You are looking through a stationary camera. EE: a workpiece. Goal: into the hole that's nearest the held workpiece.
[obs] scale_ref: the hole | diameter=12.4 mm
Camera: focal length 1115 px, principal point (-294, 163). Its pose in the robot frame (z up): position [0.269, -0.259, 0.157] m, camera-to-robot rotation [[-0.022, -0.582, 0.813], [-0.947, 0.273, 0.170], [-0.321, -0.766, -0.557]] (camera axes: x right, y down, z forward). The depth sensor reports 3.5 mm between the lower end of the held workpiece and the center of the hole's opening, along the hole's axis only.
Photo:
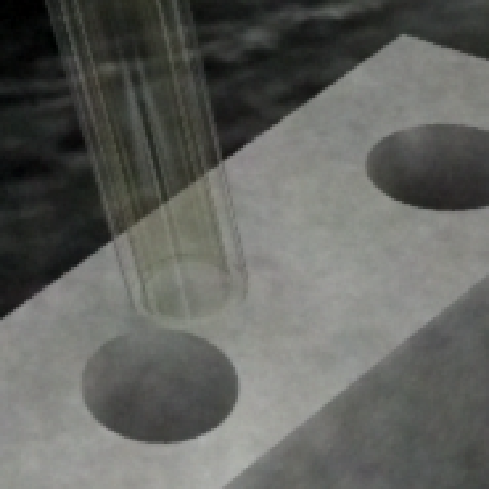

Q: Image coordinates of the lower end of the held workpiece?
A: (187, 290)

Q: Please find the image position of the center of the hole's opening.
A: (157, 383)

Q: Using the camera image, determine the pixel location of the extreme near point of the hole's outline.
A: (164, 443)

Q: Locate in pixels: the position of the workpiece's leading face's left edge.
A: (129, 298)

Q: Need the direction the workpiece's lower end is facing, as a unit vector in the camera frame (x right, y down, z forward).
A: [0.38, 0.81, 0.45]

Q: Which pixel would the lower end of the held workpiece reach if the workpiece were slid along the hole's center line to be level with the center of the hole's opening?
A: (191, 318)

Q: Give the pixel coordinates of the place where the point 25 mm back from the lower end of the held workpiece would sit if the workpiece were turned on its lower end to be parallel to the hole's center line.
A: (160, 50)

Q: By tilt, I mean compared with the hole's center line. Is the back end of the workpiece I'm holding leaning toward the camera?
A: No.

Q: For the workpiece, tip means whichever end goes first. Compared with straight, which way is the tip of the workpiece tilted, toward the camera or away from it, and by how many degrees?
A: Toward the camera, 5.2°

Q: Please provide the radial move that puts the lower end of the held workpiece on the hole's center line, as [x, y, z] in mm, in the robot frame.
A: [-6.0, 5.0, 0.0]

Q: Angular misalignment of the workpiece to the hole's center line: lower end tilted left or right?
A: Right

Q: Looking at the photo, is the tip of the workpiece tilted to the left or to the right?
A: To the right.

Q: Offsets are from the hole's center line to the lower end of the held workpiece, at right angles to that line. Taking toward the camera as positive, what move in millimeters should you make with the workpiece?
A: 7 mm

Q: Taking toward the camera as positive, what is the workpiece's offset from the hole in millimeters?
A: -7 mm

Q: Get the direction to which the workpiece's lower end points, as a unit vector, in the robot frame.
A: [-0.11, -0.06, -0.99]
